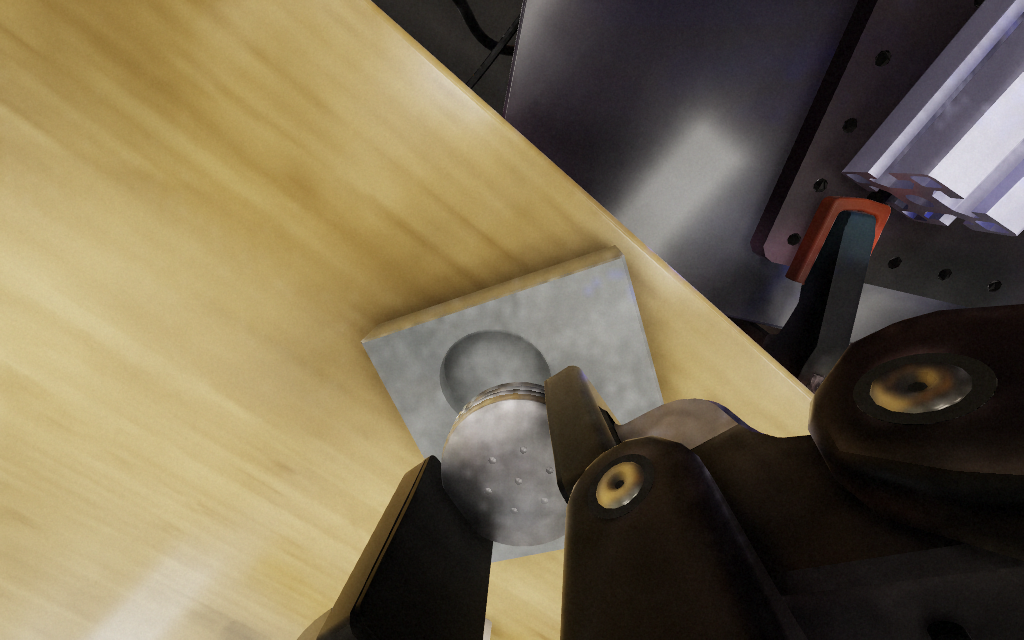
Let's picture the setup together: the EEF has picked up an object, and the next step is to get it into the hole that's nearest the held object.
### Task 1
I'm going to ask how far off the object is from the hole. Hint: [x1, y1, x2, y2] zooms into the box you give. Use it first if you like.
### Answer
[330, 210, 760, 640]
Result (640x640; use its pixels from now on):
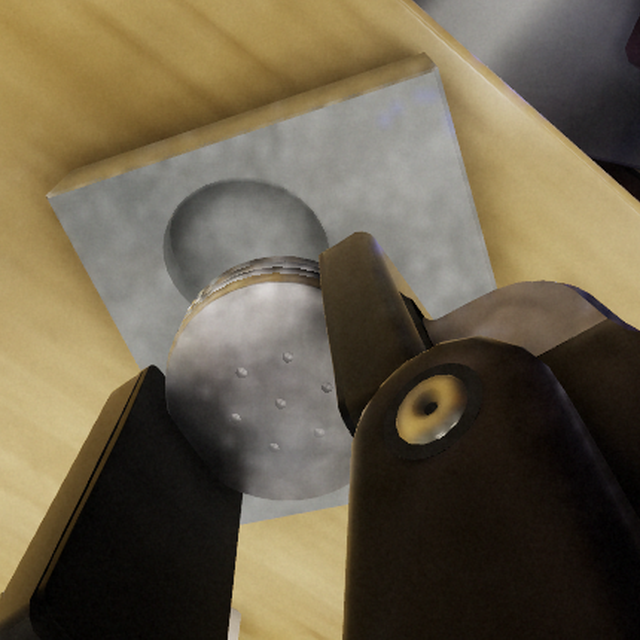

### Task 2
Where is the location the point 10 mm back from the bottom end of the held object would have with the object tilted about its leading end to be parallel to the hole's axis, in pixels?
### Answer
(279, 416)

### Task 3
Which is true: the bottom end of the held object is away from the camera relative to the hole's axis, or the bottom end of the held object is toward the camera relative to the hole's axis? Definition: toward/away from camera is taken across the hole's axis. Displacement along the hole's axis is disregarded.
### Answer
Toward

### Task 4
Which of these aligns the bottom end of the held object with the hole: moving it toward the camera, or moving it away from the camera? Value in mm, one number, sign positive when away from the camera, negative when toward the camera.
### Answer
10

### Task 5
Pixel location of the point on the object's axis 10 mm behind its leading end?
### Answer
(281, 400)

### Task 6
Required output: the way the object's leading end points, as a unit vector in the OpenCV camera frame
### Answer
[0.06, -0.15, 0.99]

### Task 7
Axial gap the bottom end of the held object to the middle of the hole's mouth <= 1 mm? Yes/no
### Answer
No

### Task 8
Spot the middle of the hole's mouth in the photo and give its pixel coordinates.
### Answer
(245, 255)

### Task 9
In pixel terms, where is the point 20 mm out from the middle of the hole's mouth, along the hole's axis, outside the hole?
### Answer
(233, 312)

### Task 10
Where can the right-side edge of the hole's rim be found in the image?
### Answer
(328, 268)

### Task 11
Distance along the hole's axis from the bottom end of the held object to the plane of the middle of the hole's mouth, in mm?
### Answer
43 mm

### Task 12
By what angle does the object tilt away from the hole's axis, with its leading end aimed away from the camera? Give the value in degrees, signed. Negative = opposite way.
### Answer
13.2

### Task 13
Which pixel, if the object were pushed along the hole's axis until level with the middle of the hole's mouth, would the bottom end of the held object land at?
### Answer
(294, 220)

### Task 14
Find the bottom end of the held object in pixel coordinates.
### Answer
(284, 361)

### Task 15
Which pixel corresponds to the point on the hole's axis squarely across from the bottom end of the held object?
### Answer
(212, 405)
